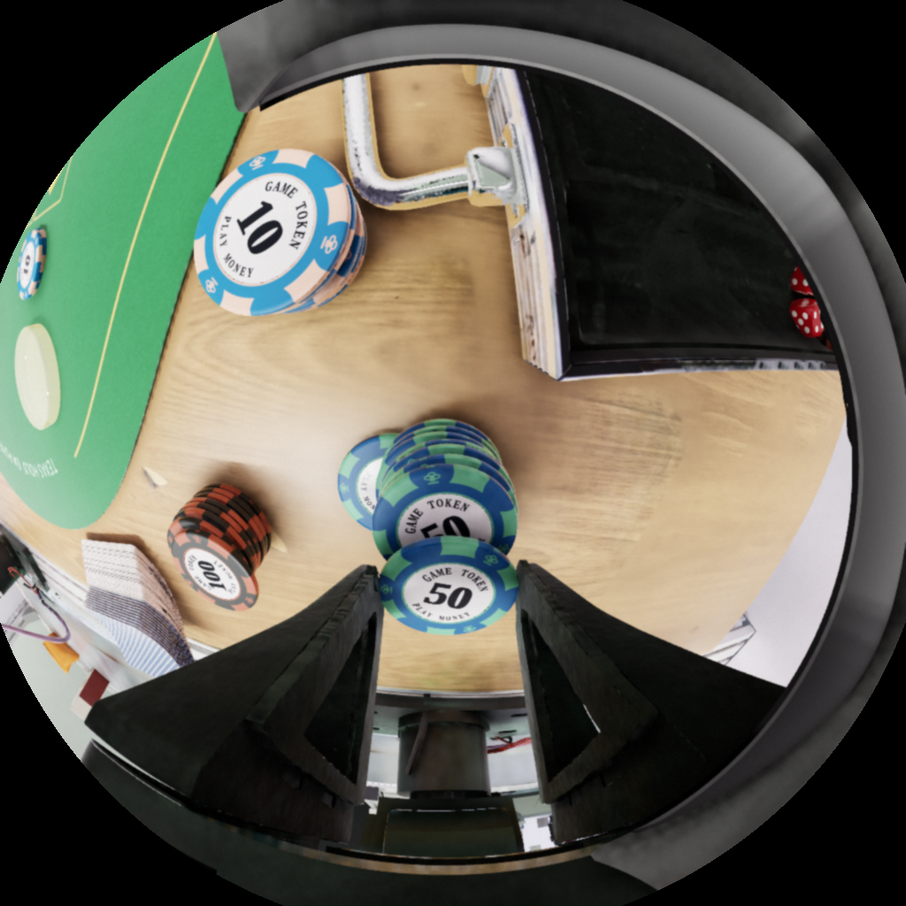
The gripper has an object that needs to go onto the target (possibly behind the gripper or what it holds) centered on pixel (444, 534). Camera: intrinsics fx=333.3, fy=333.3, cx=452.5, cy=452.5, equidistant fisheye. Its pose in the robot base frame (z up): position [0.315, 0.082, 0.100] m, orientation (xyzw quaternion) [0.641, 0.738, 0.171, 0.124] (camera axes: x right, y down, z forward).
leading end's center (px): (448, 588)
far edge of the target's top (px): (446, 585)
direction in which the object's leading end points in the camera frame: [-0.03, -0.40, 0.92]
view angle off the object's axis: 47°
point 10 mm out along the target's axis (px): (445, 560)
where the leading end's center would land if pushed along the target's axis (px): (448, 577)

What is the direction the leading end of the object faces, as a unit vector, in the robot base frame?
[0.01, 0.01, -1.00]

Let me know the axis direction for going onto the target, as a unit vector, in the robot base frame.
[0.00, 0.00, -1.00]

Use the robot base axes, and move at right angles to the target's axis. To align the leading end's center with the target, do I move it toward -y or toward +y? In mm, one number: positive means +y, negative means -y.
-3.1

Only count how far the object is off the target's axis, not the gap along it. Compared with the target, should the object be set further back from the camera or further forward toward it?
Further forward

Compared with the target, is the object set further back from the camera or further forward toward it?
Further back
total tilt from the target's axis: 1°
